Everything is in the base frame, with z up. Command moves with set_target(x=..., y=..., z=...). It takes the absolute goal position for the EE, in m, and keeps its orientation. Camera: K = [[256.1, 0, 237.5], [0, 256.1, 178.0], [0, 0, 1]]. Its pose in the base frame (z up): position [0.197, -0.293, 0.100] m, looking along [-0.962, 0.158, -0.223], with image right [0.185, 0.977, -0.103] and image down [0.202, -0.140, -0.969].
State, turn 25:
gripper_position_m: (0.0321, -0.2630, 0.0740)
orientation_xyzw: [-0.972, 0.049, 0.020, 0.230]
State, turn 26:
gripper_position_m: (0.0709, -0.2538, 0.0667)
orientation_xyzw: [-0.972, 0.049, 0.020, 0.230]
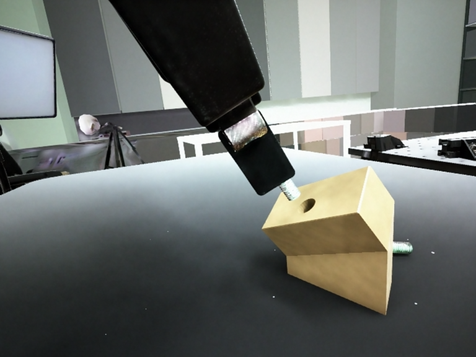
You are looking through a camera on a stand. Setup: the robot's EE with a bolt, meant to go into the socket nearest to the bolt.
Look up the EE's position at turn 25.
(0.0321, -0.2630, 0.0740)

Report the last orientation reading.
[-0.972, 0.049, 0.020, 0.230]

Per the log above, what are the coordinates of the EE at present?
(0.0709, -0.2538, 0.0667)

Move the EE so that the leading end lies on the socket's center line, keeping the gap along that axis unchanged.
set_target(x=0.0702, y=-0.2523, z=0.0677)

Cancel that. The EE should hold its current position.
set_target(x=0.0709, y=-0.2538, z=0.0667)
